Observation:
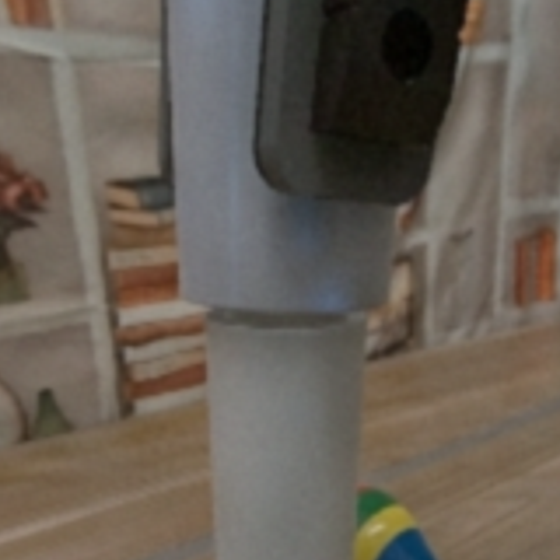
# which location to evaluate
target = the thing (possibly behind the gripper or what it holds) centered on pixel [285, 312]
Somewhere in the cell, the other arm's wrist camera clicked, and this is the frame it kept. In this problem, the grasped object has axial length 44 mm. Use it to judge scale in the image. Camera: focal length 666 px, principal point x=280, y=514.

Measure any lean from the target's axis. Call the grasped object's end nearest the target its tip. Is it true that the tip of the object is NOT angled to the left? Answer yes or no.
no
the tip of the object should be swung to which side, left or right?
right
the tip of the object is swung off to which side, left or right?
left
